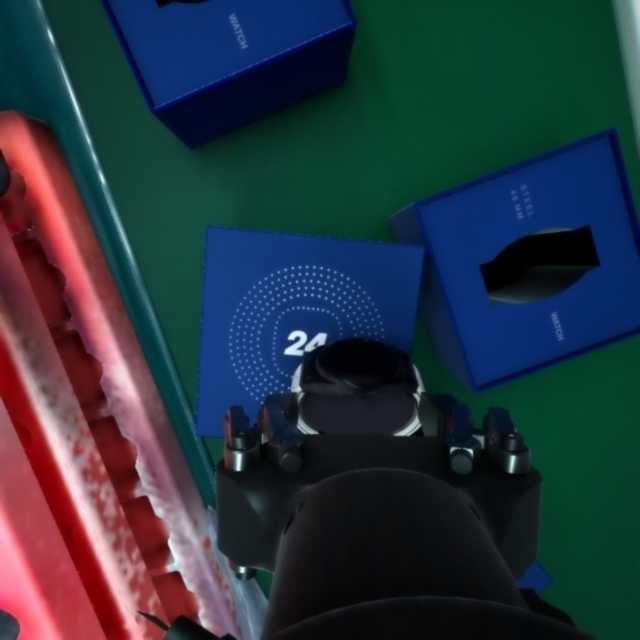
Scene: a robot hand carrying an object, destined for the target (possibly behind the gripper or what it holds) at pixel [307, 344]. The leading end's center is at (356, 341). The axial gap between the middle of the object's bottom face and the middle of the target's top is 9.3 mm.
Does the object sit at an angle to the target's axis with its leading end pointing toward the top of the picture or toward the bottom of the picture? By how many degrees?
up, 20.5°
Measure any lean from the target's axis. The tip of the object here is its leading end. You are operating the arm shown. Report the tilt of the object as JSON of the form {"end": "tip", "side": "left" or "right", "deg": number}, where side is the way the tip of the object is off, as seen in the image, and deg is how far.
{"end": "tip", "side": "right", "deg": 3.6}
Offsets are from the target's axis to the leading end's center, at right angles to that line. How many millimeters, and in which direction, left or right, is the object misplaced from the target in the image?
27.7 mm, right
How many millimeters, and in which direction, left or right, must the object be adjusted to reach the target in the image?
27.7 mm, left
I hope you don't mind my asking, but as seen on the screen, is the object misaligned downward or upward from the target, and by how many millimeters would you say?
Upward, 3.0 mm
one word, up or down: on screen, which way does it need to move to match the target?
down
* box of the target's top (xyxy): [194, 224, 426, 452]
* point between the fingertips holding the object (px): (356, 393)
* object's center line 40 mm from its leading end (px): (359, 385)
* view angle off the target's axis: 11.6°
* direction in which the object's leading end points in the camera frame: [0.03, -0.48, 0.88]
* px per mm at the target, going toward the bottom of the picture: 1.7
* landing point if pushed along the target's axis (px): (354, 338)
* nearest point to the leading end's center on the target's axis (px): (307, 347)
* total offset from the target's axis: 27.9 mm
